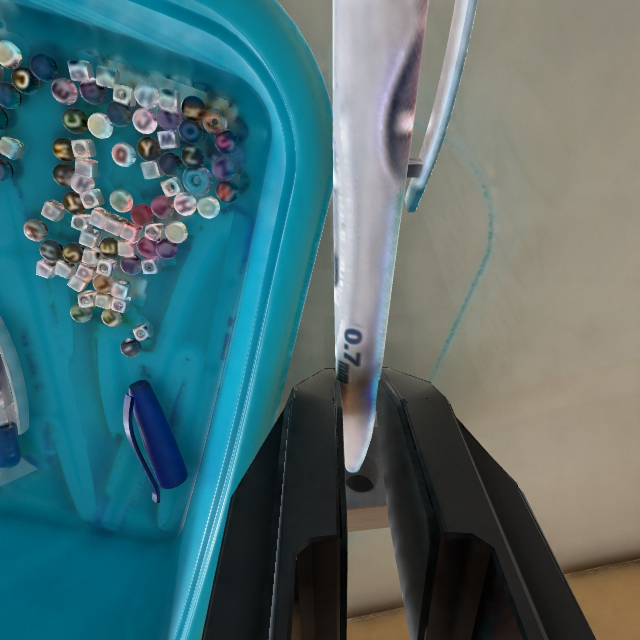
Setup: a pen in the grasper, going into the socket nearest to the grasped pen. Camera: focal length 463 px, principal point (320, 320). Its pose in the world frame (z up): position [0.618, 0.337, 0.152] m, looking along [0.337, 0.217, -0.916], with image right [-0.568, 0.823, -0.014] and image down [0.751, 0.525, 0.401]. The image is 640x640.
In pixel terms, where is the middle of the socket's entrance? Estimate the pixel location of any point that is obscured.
(360, 473)
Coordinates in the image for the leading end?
(352, 467)
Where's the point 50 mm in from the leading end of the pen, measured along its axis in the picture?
(361, 334)
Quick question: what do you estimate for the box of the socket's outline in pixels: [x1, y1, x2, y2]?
[342, 455, 379, 492]
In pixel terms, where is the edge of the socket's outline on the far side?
(362, 455)
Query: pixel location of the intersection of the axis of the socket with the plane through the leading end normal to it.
(361, 469)
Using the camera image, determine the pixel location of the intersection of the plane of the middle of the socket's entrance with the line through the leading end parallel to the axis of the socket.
(352, 472)
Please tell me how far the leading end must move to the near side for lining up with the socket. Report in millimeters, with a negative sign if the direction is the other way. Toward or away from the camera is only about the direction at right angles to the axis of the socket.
0
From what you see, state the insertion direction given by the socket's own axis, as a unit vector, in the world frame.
[0.68, 0.50, -0.53]
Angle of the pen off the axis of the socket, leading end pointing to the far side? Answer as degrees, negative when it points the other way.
-13.5
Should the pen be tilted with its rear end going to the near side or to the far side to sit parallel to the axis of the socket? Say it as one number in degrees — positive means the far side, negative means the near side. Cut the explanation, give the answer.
-13.5
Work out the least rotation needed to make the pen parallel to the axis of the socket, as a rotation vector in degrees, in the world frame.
[-7, 11, 1]
